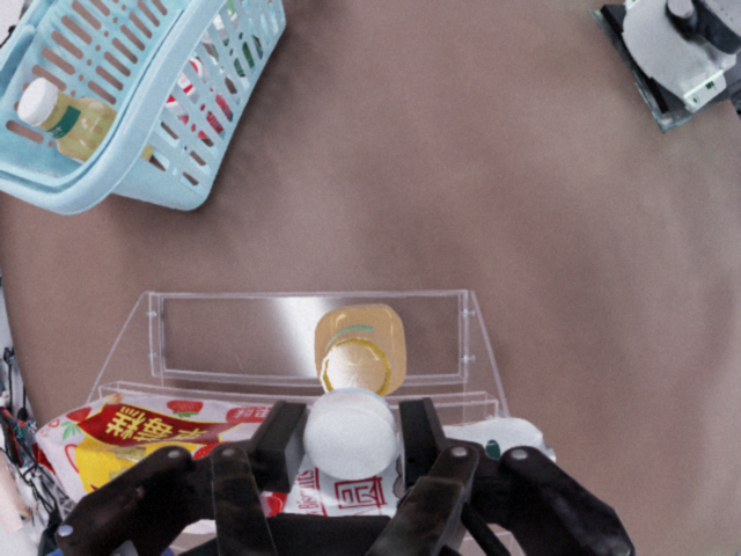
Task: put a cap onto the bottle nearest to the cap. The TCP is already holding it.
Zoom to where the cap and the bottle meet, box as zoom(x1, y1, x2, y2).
zoom(210, 290, 450, 530)
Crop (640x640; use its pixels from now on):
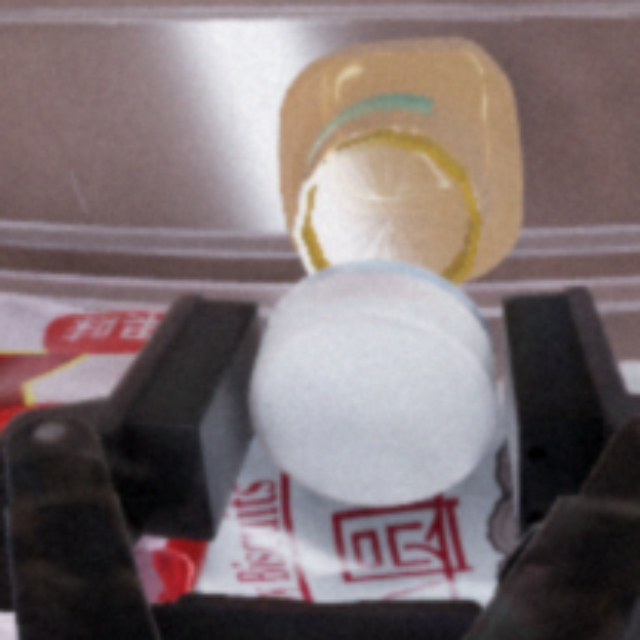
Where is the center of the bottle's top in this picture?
[387, 229]
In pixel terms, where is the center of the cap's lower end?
[378, 360]
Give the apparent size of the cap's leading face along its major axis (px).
233 px
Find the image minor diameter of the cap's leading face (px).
191 px
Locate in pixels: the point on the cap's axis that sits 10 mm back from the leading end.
[374, 393]
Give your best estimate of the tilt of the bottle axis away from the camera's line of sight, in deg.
13°
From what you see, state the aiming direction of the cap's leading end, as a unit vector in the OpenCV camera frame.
[0.02, -0.16, 0.99]
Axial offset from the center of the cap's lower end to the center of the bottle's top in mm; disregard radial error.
Can't tell exactly when looking along the axis: roughly 2 to 20 mm. A look from the side would help.
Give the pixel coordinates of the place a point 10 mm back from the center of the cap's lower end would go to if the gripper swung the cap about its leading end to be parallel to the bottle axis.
[374, 381]
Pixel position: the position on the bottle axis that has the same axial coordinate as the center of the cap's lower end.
[383, 246]
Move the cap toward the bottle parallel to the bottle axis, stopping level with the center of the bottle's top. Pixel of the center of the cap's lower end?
[382, 336]
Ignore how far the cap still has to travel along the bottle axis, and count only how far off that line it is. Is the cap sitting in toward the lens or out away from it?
out
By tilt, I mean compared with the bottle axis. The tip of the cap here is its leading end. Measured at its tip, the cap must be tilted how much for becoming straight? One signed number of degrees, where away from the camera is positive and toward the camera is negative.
+12°
